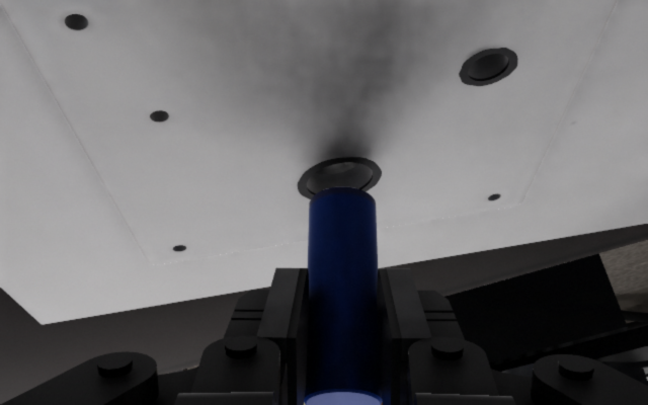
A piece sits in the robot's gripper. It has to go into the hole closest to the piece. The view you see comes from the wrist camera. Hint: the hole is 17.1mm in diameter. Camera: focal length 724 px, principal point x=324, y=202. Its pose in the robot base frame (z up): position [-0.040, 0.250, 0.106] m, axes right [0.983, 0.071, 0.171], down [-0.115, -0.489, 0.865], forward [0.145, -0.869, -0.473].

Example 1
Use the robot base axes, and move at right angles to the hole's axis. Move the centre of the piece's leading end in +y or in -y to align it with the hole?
-y
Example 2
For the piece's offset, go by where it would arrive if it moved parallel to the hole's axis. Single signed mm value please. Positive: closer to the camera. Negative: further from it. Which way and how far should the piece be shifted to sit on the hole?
-4
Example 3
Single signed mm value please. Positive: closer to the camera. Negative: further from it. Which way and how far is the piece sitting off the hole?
4
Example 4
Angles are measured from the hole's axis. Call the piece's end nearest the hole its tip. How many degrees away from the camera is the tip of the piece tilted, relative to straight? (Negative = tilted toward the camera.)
5°
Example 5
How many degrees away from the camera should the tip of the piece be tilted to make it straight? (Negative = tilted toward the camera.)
-5°
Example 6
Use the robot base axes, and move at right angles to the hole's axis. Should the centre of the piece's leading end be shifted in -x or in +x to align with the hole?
+x
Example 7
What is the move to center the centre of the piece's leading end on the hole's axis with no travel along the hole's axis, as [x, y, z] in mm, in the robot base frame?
[1.4, -4.1, 0.0]
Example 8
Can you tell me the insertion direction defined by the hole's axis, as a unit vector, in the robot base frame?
[0.00, 0.00, -1.00]
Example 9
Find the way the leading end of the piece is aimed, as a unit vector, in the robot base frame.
[0.19, -0.06, -0.98]
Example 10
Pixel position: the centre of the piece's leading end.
x=342, y=203
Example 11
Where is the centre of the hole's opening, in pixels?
x=339, y=180
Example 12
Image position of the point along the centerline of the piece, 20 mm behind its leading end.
x=342, y=277
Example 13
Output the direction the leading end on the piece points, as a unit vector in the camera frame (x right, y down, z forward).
[0.01, -0.84, 0.54]
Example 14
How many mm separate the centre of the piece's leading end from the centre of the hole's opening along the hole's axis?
9 mm
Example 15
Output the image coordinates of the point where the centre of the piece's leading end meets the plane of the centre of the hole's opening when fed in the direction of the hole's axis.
x=335, y=172
